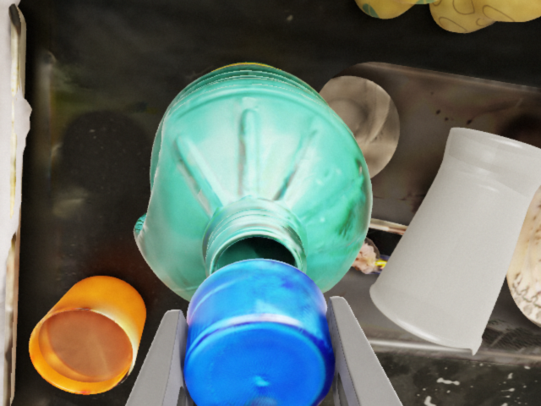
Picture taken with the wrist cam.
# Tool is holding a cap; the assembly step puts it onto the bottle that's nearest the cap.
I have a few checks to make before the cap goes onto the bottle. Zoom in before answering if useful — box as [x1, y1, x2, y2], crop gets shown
[140, 170, 370, 400]
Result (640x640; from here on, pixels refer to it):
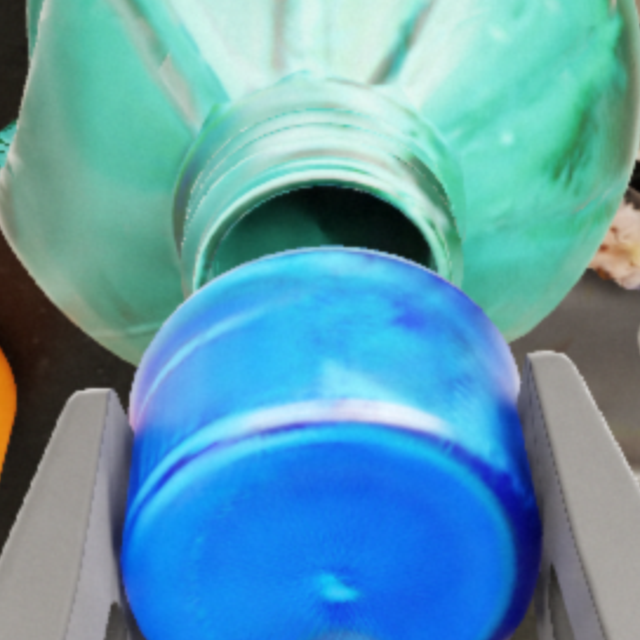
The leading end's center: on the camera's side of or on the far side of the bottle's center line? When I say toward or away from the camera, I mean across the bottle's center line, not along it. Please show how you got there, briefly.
Leading end at (326, 405), bottle at (324, 295)
Gap along the axis ≈ 17.3 mm
Pushed straight on, it lands at (321, 311)
Its miss has a component of 15.8 px away from the camera
Scale that way ≈ 8.54 px/mm
Offset = 15.8 / 8.54 = 1.9 mm
=> far side
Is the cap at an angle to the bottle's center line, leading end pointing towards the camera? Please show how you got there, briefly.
Leading end at (326, 405)
20 mm back along its center line: (334, 580)
If it were straight, that would be at (335, 558)
The difference has a component of 22.1 px away from the camera
At about 10.87 px/mm, that's 22.1 / 10.87 = 2.0 mm
Its back end leans asin(2.0 / 20) = 6° that way, so its leading end points towards the camera
=> yes
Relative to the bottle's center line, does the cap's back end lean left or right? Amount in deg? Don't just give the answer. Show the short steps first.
Leading end at (326, 405)
20 mm back along its center line: (334, 580)
If it were straight, that would be at (335, 558)
The difference has a component of 1.6 px left
At about 13.34 px/mm, that's 1.6 / 13.34 = 0.1 mm
Its back end leans asin(0.1 / 20) = 0° that way
=> 0 degrees
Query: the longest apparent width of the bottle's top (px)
262 px
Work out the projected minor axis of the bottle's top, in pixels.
232 px
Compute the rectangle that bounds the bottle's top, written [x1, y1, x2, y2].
[192, 174, 453, 407]
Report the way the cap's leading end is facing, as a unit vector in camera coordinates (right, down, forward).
[-0.06, -0.42, 0.91]
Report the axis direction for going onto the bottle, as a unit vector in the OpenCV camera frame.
[-0.06, -0.32, 0.94]
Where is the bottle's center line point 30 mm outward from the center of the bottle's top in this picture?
(335, 476)
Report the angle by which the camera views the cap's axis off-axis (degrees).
39 degrees
